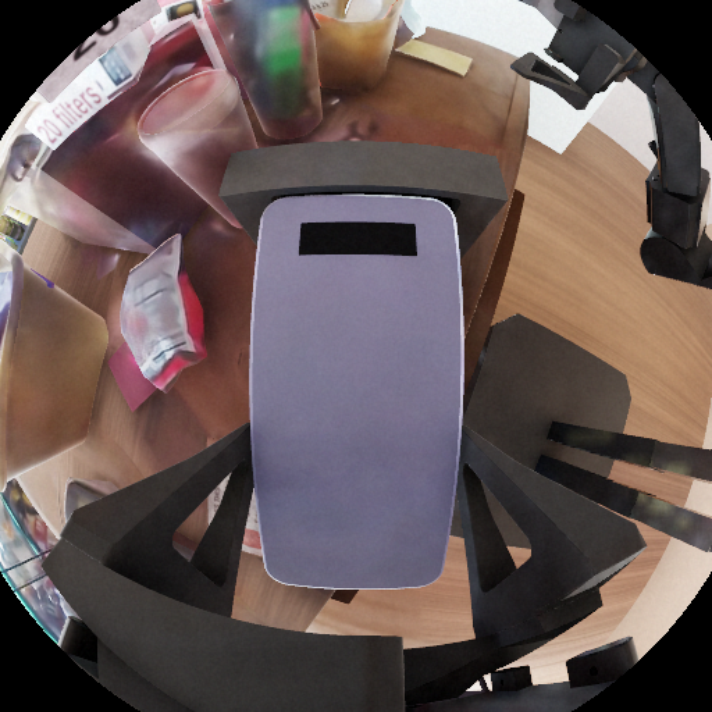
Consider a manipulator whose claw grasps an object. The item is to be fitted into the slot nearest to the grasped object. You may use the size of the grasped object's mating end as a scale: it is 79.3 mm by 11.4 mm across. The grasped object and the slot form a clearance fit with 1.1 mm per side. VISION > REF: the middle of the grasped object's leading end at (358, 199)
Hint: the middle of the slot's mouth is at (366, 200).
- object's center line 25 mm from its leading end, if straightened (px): (357, 251)

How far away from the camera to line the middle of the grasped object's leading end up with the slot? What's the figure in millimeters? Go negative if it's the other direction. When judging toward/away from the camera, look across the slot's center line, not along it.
+3.5

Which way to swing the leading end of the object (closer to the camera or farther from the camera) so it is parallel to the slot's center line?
farther

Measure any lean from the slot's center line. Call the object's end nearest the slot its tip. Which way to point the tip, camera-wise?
Away from the camera.

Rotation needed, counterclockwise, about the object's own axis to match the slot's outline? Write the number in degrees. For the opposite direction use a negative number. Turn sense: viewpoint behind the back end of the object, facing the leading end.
0
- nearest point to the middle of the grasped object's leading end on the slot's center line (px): (366, 204)

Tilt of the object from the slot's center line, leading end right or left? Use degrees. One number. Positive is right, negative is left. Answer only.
0

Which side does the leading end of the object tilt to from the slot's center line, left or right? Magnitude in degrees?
0°
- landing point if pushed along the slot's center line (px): (358, 196)
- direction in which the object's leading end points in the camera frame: [0.01, -1.00, 0.03]
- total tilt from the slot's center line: 4°
